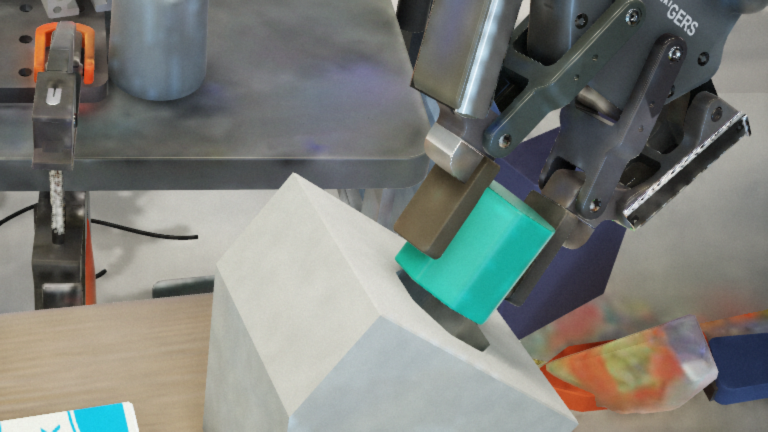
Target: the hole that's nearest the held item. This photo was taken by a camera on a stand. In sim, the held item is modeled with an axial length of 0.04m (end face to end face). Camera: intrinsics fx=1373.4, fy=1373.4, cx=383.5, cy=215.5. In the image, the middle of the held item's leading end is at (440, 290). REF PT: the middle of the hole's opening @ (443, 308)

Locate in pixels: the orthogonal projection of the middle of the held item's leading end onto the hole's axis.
(450, 300)
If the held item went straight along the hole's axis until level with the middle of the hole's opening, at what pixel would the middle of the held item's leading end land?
(433, 298)
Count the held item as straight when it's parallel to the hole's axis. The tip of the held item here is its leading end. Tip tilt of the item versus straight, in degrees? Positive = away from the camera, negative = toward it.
-4.2°
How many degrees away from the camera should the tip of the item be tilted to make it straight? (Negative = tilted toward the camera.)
4.2°
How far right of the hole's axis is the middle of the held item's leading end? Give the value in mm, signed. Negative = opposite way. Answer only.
-5.0
